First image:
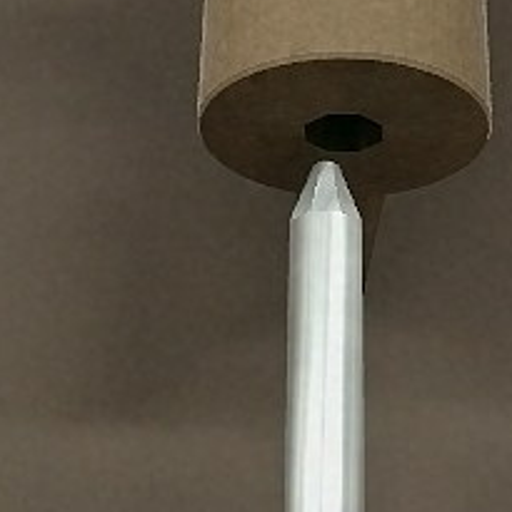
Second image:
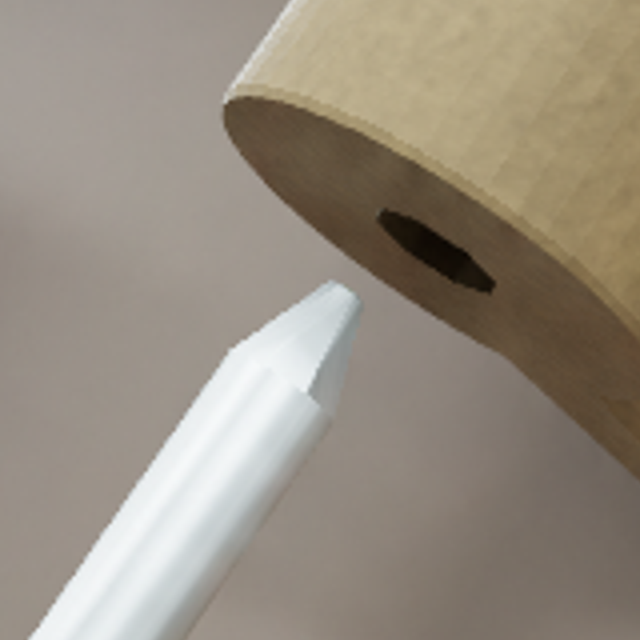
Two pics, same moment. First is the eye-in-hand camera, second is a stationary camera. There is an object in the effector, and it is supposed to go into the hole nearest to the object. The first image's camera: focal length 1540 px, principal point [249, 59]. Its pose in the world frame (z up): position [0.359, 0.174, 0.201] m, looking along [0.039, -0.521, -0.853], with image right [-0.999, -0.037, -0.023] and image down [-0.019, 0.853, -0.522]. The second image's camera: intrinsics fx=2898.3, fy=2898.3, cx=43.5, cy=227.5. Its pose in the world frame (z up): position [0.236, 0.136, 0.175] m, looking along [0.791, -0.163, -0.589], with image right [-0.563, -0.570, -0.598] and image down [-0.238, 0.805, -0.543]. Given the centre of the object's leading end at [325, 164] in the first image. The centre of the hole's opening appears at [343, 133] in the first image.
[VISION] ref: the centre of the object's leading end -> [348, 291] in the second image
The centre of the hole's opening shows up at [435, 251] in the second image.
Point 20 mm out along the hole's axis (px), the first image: [342, 314]
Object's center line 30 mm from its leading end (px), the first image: [324, 457]
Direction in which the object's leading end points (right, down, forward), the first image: [0.03, -0.85, 0.53]
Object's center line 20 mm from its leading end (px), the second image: [152, 576]
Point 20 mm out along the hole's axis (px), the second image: [242, 535]
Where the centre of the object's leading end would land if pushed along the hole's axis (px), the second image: [394, 223]
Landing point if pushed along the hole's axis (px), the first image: [326, 122]
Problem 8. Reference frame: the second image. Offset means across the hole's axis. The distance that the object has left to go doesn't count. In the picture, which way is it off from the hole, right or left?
left
